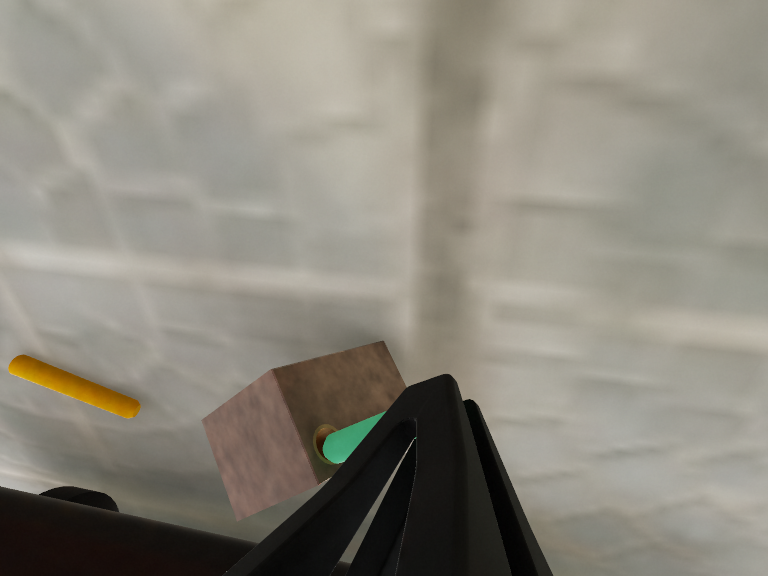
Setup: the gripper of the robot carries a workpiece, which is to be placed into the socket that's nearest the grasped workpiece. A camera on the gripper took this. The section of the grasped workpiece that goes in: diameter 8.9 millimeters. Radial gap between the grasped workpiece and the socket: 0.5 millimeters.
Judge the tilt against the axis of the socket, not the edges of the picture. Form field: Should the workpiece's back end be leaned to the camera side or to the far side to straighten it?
The back end should be leaned 4° to the camera side.
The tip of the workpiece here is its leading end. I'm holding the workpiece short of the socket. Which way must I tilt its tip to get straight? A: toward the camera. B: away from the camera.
B
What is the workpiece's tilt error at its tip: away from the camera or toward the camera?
The tip is off by 4° toward the camera.
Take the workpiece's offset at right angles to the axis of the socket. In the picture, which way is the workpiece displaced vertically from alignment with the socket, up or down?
Down
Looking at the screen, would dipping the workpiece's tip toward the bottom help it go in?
Yes
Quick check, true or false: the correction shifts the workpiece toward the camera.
False
